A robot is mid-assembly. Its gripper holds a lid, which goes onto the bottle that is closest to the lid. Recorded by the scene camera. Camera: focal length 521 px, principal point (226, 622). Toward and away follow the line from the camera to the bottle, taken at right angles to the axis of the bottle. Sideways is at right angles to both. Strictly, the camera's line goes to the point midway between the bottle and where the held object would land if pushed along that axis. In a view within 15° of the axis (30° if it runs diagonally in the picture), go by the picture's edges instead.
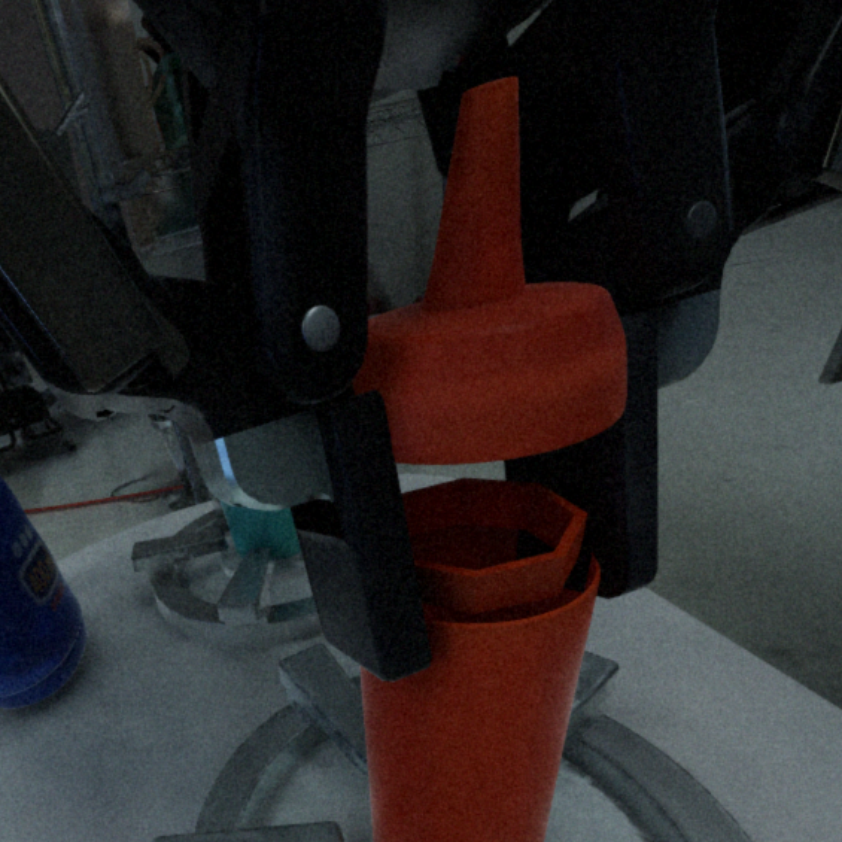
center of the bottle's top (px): (470, 520)
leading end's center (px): (463, 416)
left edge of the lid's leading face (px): (332, 427)
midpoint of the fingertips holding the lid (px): (477, 620)
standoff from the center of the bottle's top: 15 mm
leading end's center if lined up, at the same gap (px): (476, 420)

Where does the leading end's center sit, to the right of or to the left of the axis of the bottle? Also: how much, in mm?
2 mm left

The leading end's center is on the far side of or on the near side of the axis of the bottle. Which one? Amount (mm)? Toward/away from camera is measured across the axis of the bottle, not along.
2 mm to the far side

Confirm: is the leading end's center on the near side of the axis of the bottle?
no

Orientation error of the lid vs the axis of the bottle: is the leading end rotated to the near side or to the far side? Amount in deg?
0°
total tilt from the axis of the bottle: 1°
